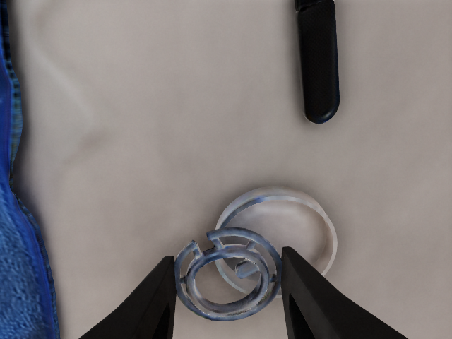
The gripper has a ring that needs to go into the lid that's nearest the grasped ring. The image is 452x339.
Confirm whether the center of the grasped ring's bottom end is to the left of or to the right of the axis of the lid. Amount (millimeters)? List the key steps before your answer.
Leading end at [226, 274], lid at [275, 250]
Gap along the axis ≈ 11.4 mm
Pushed straight in, it lands at [225, 253]
Its miss has a component of 49.8 px left
Scale that way ≈ 2.6 px/mm
Offset = 49.8 / 2.6 = 19.2 mm
Final answer: Left, 19.2 mm
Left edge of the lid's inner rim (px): [217, 258]
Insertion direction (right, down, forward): [-0.02, -0.39, 0.92]
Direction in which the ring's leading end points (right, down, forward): [-0.01, -0.38, 0.93]
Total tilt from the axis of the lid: 1°
